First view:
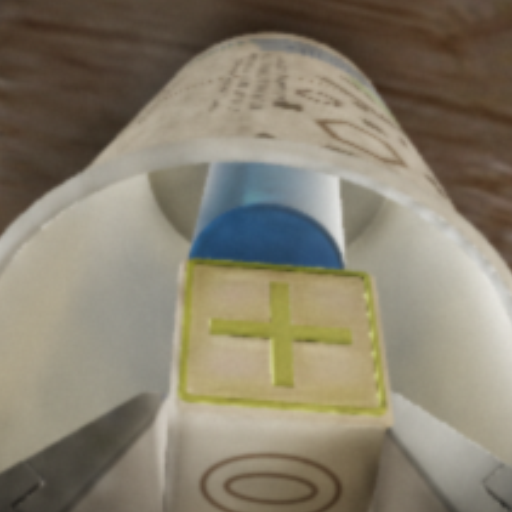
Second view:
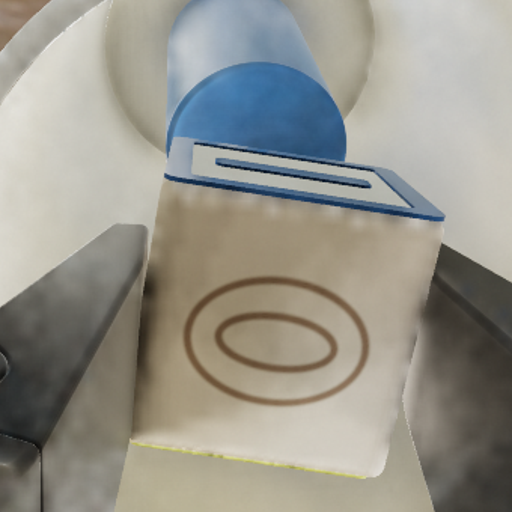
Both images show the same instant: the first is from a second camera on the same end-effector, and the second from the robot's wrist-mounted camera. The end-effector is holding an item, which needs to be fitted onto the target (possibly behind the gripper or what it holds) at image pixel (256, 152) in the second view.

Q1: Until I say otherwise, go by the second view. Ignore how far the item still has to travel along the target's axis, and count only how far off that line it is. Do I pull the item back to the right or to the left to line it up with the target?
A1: right
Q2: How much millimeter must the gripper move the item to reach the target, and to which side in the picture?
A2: 2.6 mm to the right
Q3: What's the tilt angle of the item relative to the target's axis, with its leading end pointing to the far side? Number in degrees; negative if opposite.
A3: 10
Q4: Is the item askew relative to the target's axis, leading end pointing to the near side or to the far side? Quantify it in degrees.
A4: Far side, 10°
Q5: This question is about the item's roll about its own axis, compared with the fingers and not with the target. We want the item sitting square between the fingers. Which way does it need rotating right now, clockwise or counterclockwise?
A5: It needs rotating counterclockwise, by 7°.
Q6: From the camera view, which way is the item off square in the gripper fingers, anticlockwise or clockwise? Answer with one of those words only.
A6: clockwise
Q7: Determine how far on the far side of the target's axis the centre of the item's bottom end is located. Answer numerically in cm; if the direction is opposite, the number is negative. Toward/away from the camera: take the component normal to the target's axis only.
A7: 0.40
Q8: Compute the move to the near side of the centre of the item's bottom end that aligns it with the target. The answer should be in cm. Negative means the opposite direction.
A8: 0.40
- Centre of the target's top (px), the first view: (266, 278)
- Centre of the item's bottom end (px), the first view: (268, 337)
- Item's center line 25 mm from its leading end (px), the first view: (265, 456)
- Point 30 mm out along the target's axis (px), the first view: (258, 368)
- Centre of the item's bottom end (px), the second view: (259, 260)
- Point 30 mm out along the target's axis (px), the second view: (275, 237)
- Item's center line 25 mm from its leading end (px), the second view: (278, 335)
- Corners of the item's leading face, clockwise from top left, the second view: (173, 131), (390, 168), (341, 380), (136, 347)
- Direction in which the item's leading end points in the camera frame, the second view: [0.02, -0.24, 0.97]
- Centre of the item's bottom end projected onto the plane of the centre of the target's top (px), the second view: (244, 177)
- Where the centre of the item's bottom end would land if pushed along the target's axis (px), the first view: (274, 256)
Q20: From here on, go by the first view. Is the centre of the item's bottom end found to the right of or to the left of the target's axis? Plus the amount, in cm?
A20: Right, 0.11 cm
